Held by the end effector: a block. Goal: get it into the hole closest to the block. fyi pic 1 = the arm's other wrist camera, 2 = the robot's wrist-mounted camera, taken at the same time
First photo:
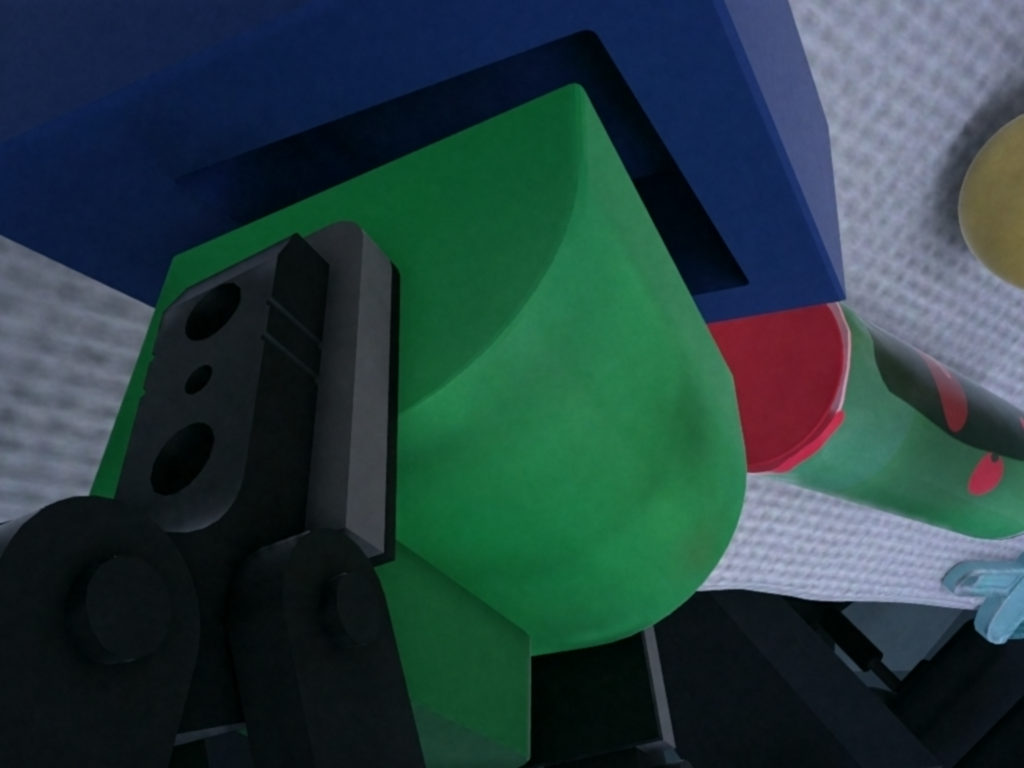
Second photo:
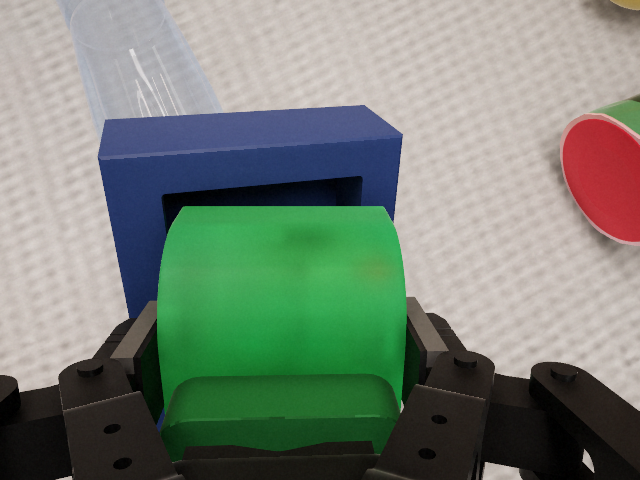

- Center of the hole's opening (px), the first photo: (485, 236)
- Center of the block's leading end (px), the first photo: (474, 324)
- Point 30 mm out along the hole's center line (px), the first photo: (473, 425)
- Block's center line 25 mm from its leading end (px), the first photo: (465, 467)
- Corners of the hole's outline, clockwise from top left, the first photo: (170, 179), (592, 26), (751, 284), (430, 344)
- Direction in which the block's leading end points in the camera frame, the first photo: [0.02, -0.81, 0.59]
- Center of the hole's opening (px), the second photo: (269, 270)
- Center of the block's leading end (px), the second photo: (285, 297)
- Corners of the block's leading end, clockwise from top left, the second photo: (181, 206), (385, 206), (374, 375), (195, 379)
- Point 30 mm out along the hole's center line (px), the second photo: (289, 324)
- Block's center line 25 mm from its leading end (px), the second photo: (284, 338)
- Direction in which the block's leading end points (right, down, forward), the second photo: [-0.05, -0.36, 0.93]
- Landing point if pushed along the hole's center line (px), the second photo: (276, 275)
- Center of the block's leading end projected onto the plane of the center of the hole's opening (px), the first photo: (479, 247)
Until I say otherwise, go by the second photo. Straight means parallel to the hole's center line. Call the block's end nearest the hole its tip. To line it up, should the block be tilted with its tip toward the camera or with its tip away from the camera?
Tilt it 12° with its tip toward the camera.
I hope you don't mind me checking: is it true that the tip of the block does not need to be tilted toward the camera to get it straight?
No
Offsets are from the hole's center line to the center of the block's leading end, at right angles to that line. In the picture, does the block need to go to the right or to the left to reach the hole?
It needs to go to the left.
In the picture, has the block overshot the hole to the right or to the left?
It has overshot to the right.
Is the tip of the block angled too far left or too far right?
Too far right
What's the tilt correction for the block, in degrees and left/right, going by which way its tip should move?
10° left
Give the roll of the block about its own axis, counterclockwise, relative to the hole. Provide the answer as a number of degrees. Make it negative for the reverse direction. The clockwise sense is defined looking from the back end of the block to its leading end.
-1
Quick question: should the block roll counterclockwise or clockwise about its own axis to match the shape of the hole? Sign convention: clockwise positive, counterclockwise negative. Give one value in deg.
-1
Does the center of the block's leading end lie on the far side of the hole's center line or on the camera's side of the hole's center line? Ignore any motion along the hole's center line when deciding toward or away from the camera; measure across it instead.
Far side
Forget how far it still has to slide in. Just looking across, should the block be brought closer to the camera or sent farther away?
closer
